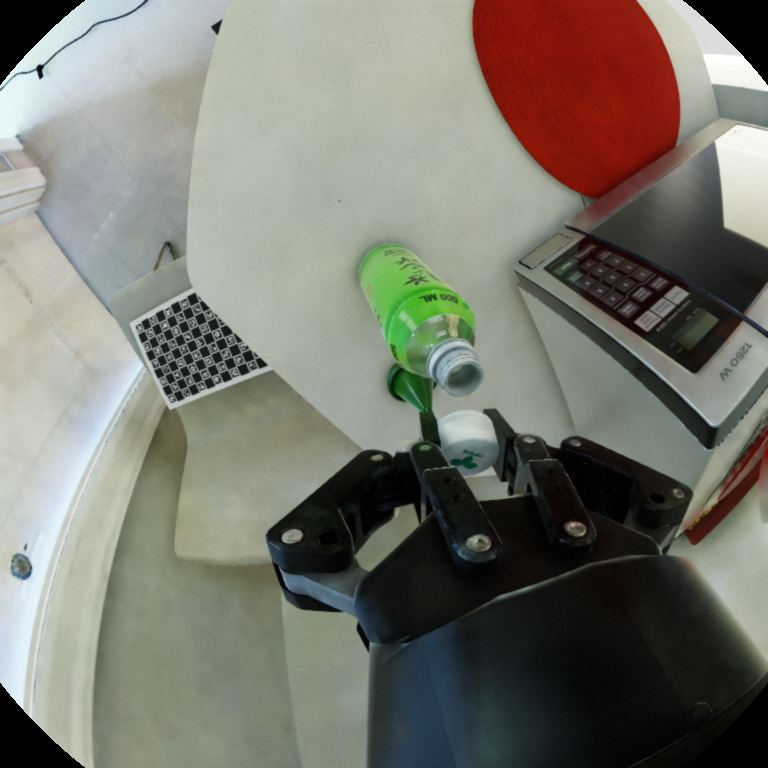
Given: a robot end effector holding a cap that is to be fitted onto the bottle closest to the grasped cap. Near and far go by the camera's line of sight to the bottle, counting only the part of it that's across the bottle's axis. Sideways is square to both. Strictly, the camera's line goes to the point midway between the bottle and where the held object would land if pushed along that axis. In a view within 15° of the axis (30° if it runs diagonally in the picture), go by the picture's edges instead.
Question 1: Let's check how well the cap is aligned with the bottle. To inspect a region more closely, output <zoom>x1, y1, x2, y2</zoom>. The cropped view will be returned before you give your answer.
<zoom>370, 370, 520, 520</zoom>
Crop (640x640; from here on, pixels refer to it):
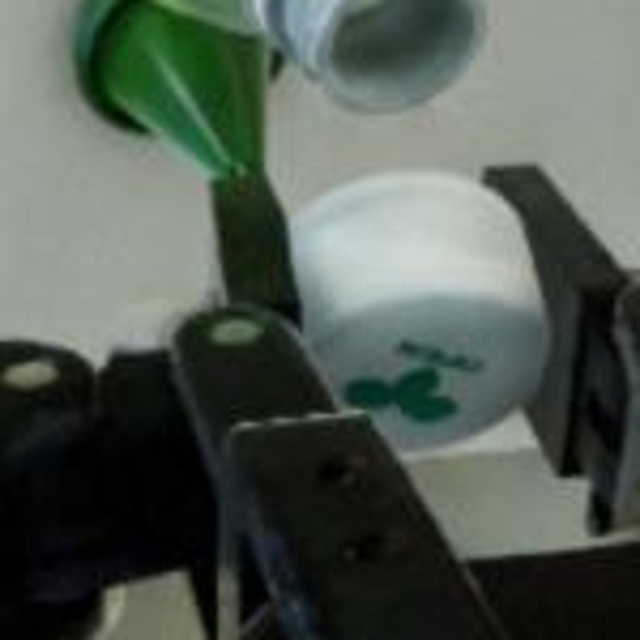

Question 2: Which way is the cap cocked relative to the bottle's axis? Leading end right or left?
right

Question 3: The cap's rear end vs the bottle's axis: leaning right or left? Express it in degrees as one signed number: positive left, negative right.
+13

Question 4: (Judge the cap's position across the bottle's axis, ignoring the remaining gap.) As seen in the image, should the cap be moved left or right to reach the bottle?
Right

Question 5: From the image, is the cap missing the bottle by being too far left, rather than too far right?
Yes

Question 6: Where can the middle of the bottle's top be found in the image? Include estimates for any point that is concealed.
(403, 42)

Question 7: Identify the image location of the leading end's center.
(395, 259)

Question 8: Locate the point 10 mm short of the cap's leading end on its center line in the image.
(408, 328)

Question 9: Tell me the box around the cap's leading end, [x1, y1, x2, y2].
[263, 165, 523, 342]

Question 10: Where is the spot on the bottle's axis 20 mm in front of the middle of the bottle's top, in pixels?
(464, 135)

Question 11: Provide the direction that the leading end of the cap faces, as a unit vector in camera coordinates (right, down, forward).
[0.01, -0.64, 0.76]

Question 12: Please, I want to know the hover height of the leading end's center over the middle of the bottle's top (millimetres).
37.0

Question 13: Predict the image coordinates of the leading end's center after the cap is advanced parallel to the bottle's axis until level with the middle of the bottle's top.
(290, 66)
